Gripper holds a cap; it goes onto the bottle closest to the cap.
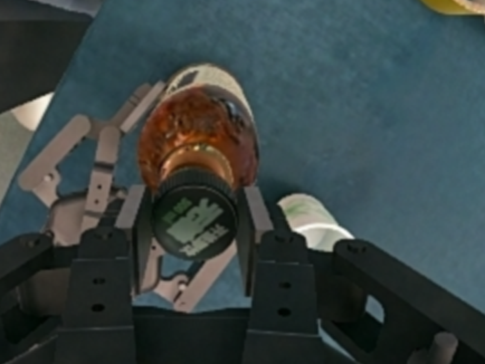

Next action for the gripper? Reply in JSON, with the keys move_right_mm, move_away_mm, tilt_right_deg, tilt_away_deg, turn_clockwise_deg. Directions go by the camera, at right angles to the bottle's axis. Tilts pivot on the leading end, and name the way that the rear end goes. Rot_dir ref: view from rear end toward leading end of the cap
{"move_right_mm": -1.7, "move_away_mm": 0.1, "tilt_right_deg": -4, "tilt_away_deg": 0, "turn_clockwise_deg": 0}
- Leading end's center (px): x=194, y=205
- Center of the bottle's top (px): x=192, y=191
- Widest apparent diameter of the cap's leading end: 82 px
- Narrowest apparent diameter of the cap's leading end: 75 px
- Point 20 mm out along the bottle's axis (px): x=188, y=211
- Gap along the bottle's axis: 0.014 m
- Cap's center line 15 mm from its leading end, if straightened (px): x=190, y=222
